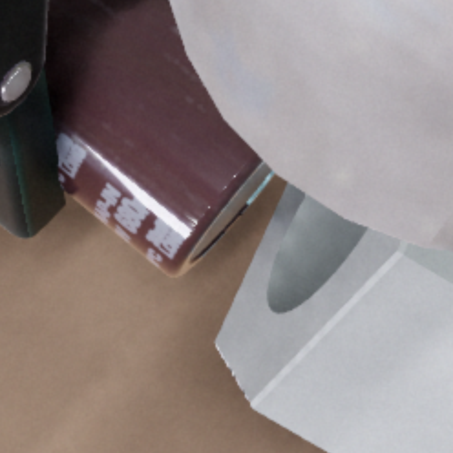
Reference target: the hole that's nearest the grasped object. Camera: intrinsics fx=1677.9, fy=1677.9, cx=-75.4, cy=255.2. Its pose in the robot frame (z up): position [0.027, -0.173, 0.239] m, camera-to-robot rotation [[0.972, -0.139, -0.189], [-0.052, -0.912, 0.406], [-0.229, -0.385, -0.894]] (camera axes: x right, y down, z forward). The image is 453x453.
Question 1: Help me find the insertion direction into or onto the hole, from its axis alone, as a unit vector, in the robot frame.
[0.75, -0.46, -0.47]

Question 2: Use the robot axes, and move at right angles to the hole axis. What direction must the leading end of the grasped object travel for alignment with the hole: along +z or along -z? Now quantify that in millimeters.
11.1 mm +z

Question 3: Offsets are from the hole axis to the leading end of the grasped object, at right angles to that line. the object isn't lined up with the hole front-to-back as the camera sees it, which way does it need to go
forward, toward the camera

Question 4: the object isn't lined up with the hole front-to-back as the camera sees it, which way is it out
back, away from the camera

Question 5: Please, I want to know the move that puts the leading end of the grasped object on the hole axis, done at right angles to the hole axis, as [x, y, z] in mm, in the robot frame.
[4.9, -3.1, 11.1]

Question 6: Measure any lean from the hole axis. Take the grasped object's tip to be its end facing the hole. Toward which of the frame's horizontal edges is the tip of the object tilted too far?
Toward the bottom edge

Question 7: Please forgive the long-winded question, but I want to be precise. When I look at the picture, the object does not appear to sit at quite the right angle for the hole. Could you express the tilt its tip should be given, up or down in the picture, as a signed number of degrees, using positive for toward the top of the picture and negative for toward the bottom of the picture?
+8°

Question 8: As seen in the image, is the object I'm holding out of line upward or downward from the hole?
downward

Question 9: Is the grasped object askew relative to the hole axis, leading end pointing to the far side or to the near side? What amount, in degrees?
18 degrees to the near side

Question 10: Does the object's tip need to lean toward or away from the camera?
It needs to lean away from the camera.
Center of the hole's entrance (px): (338, 205)
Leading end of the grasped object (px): (247, 195)
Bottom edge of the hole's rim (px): (271, 310)
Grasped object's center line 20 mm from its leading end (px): (129, 100)
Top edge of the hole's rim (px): (406, 97)
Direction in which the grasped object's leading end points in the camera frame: [0.74, 0.63, -0.21]
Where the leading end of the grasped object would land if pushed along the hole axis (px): (296, 224)
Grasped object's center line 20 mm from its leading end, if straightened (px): (116, 117)
